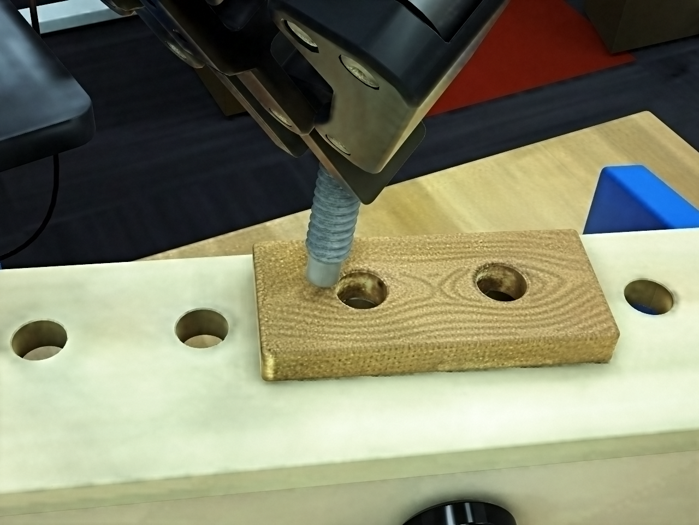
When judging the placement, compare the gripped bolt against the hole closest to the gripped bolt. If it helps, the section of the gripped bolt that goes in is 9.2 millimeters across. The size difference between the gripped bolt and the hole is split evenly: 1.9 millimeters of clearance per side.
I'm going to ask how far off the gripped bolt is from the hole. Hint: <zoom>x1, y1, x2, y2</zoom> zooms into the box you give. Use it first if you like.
<zoom>220, 120, 420, 320</zoom>
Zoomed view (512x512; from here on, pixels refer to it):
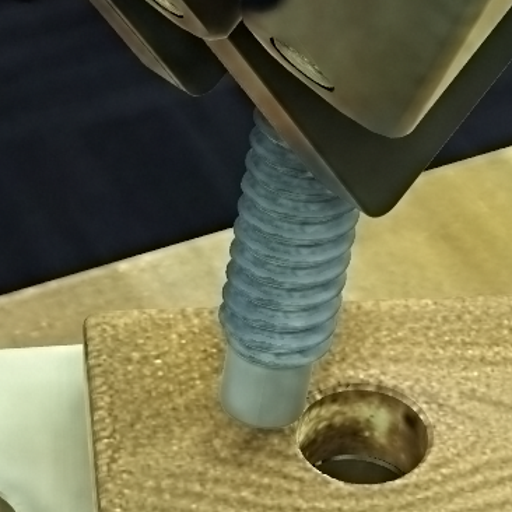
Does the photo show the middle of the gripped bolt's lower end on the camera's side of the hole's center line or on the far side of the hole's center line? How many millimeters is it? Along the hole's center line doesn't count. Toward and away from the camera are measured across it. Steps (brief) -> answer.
Lower end at (260, 405), hole at (362, 432)
Gap along the axis ≈ 4.7 mm
Pushed straight in, it lands at (258, 439)
Its miss has a component of 14.6 px towards the camera
Scale that way ≈ 7.21 px/mm
Offset = 14.6 / 7.21 = 2.0 mm
=> 2.0 mm to the camera's side
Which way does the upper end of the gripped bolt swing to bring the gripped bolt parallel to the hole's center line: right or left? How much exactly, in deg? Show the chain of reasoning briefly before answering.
Lower end at (260, 405)
20 mm back along its center line: (294, 233)
If it were straight, that would be at (269, 250)
The difference has a component of 22.7 px right
At about 10.85 px/mm, that's 22.7 / 10.85 = 2.1 mm
Its upper end leans asin(2.1 / 20) = 6° that way, so its lower end points left
=> 6 degrees left
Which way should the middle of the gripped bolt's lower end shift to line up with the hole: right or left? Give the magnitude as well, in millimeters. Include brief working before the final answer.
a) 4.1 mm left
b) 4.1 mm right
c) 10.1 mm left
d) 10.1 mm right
Lower end at (260, 405), hole at (362, 432)
Gap along the axis ≈ 4.7 mm
Pushed straight in, it lands at (258, 439)
Its miss has a component of 102.6 px left
Scale that way ≈ 10.15 px/mm
Offset = 102.6 / 10.15 = 10.1 mm
=> d
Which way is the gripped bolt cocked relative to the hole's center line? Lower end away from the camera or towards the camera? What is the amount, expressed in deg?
9 degrees towards
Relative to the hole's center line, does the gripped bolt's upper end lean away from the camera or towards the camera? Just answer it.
away
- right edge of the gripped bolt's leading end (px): (303, 412)
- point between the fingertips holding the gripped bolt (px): (334, 52)
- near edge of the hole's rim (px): (359, 481)
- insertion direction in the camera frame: [-0.06, 0.72, 0.69]
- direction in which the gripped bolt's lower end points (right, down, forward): [-0.17, 0.81, 0.57]
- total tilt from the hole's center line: 11 degrees
